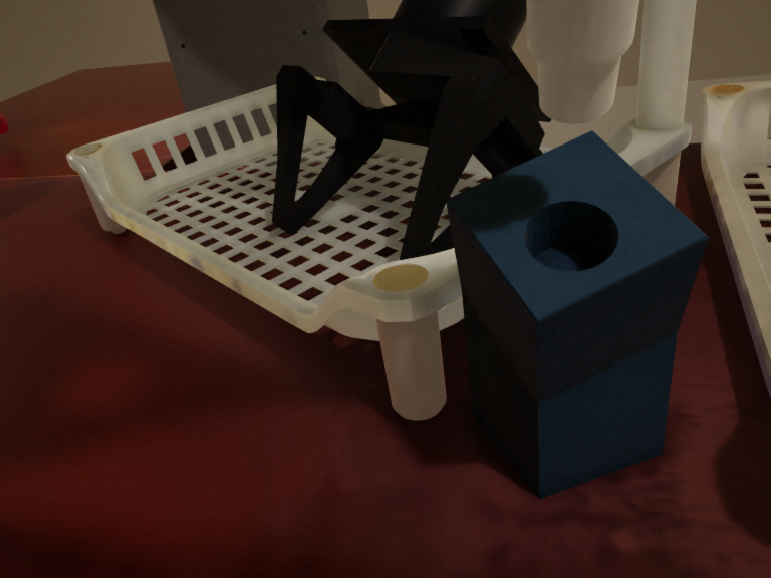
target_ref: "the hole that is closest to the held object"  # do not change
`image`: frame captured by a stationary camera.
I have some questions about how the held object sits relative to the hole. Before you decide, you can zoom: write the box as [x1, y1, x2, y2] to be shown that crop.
[340, 0, 760, 420]
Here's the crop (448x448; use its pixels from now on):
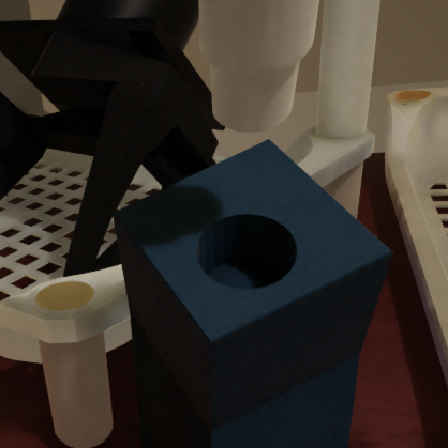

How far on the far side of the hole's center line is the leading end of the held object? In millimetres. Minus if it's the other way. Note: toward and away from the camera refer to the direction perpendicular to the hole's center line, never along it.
13.0

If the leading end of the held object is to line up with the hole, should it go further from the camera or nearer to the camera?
nearer
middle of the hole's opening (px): (245, 250)
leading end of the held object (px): (251, 106)
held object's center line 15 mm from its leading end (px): (255, 37)
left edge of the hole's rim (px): (195, 248)
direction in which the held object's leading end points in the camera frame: [0.20, 0.56, 0.80]
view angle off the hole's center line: 40 degrees
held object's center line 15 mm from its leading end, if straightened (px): (255, 36)
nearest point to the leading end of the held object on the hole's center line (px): (251, 152)
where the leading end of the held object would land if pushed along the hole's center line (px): (246, 205)
